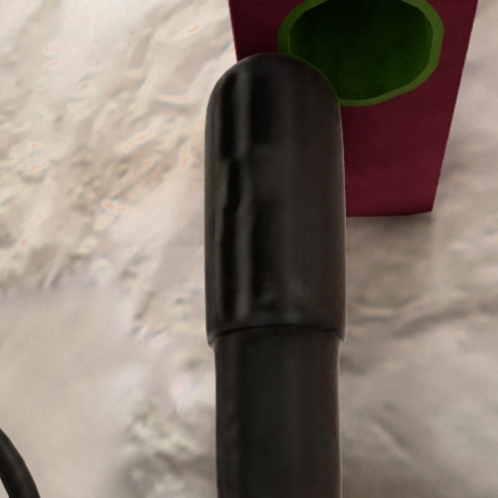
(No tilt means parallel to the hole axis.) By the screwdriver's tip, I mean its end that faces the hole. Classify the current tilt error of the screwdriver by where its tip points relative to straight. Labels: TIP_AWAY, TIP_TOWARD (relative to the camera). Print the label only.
TIP_TOWARD

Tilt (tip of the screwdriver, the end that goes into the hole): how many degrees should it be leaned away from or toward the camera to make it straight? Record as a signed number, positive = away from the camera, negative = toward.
9°

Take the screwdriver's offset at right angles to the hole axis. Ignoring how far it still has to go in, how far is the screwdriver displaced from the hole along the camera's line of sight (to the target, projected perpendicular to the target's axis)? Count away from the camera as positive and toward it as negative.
-1 mm

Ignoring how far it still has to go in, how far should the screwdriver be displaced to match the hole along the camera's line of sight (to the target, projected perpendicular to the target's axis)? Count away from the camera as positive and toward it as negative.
+1 mm

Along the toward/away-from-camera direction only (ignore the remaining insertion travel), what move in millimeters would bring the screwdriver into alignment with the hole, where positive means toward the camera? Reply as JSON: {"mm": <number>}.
{"mm": -1}

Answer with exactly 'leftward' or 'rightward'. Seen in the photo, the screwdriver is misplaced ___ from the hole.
leftward

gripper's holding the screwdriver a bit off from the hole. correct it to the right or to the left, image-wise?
to the right

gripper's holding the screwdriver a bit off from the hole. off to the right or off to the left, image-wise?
to the left
